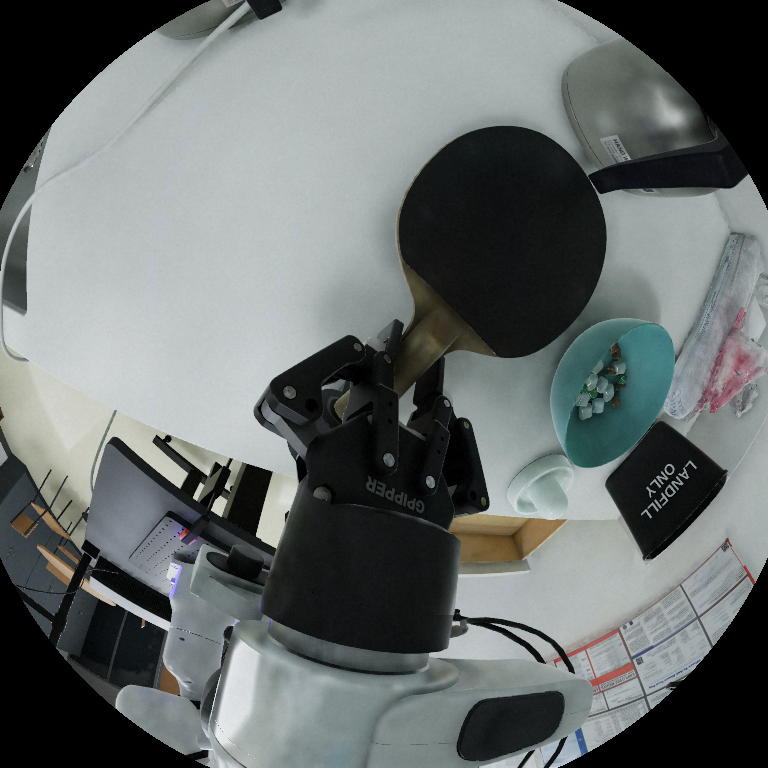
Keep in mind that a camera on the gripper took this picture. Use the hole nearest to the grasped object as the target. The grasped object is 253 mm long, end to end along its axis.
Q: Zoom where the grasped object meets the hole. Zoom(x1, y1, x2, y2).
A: zoom(260, 300, 450, 490)
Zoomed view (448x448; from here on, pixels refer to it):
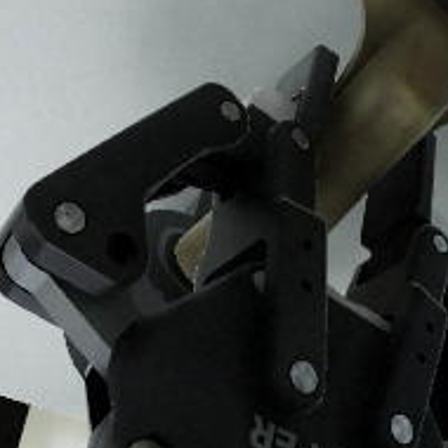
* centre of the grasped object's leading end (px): [216, 281]
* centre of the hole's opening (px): [214, 277]
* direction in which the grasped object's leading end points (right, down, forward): [-0.66, 0.71, 0.26]
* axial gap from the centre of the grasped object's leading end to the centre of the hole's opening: 3.6 mm
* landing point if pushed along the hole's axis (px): [209, 288]
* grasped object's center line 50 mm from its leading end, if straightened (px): [328, 163]
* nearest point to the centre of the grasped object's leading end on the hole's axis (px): [221, 269]

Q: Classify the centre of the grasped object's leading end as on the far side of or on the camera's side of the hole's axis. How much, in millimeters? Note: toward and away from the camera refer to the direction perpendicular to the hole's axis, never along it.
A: camera's side, 7.6 mm

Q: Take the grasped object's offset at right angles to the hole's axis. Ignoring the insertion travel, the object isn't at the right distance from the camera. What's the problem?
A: It's too close to the camera.

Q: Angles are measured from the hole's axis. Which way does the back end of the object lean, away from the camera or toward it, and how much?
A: Away from the camera, 3 degrees.
